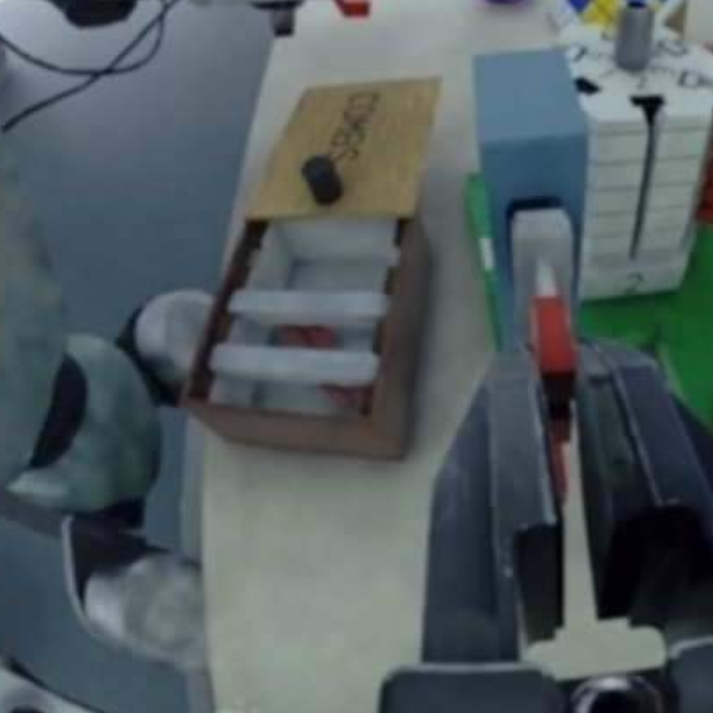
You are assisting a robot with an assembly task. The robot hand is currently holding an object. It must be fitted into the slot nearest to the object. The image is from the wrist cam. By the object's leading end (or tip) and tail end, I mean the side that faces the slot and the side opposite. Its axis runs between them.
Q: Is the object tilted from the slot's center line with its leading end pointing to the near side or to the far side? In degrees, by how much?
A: 14° to the far side

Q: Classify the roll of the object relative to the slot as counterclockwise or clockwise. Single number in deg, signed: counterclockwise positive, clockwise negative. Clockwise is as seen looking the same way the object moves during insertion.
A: -1

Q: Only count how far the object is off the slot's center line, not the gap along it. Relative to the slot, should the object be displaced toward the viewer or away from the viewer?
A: Away from the viewer
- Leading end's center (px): (540, 344)
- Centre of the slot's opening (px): (537, 305)
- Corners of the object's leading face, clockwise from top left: (509, 208), (567, 205), (561, 432), (522, 435)
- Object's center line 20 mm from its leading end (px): (548, 407)
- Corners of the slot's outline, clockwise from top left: (504, 200), (564, 194), (557, 370), (520, 375)
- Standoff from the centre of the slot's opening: 12.6 mm
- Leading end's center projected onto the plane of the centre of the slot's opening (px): (535, 303)
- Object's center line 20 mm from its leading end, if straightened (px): (550, 417)
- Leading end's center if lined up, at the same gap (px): (543, 346)
